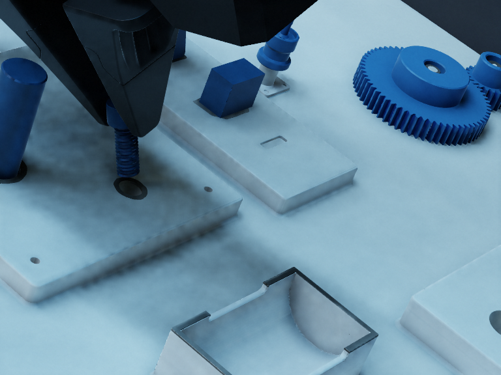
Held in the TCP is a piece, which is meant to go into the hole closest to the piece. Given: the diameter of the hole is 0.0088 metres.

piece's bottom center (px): (128, 172)
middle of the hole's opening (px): (130, 188)
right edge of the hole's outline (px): (142, 192)
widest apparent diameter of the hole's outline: 24 px
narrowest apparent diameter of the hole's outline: 14 px
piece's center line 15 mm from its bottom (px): (126, 134)
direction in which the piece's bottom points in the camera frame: [0.02, 0.89, 0.46]
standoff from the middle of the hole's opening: 3.3 mm
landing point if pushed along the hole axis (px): (125, 179)
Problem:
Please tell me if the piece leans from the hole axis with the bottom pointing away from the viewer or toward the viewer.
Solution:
toward
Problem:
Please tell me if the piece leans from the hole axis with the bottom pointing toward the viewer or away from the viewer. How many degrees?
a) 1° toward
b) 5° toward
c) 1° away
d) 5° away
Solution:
b
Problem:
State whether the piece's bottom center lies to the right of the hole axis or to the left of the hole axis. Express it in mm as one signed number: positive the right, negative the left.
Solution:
-2.8
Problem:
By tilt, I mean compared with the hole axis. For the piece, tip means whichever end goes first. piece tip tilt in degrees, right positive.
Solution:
20
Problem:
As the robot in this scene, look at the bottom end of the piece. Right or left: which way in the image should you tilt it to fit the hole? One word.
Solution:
left
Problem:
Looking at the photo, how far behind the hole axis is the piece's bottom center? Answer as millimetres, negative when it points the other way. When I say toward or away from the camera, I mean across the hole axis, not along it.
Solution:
4.1
